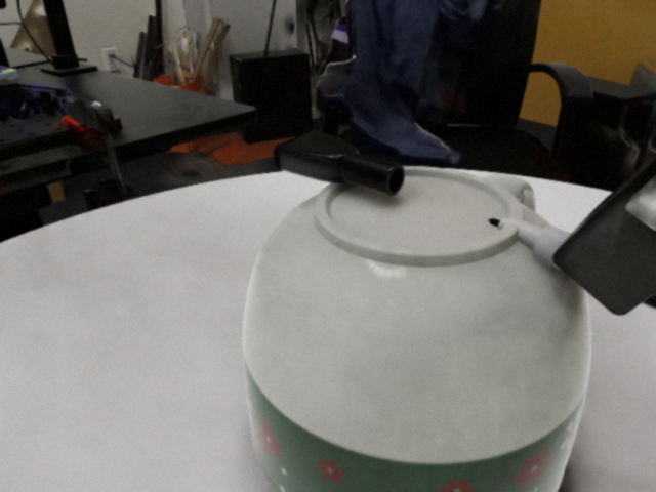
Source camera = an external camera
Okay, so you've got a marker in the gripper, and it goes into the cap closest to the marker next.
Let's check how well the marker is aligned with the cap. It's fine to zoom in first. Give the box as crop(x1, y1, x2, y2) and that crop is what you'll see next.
crop(370, 70, 630, 330)
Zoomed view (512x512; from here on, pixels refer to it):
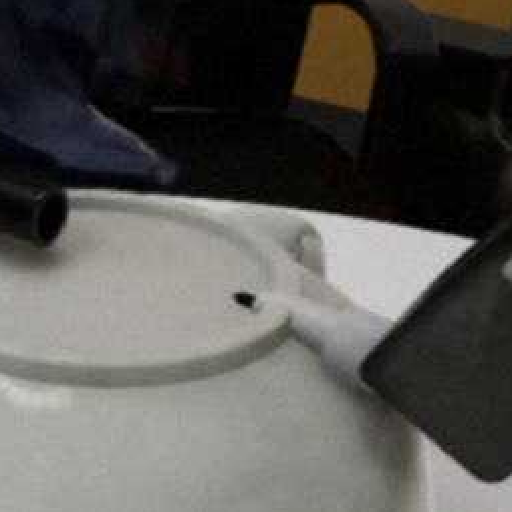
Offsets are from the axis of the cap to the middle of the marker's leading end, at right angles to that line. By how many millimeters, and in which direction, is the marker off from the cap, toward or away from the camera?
8 mm away from the camera
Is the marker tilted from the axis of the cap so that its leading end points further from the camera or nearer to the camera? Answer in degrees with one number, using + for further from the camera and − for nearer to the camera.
-3
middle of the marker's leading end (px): (231, 294)
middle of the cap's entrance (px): (51, 217)
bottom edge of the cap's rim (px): (44, 240)
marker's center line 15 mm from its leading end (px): (329, 334)
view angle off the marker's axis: 73°
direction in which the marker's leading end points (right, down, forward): [-0.75, -0.40, 0.53]
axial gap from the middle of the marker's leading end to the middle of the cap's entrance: 29 mm
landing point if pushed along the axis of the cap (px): (68, 244)
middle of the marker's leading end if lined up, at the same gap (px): (219, 266)
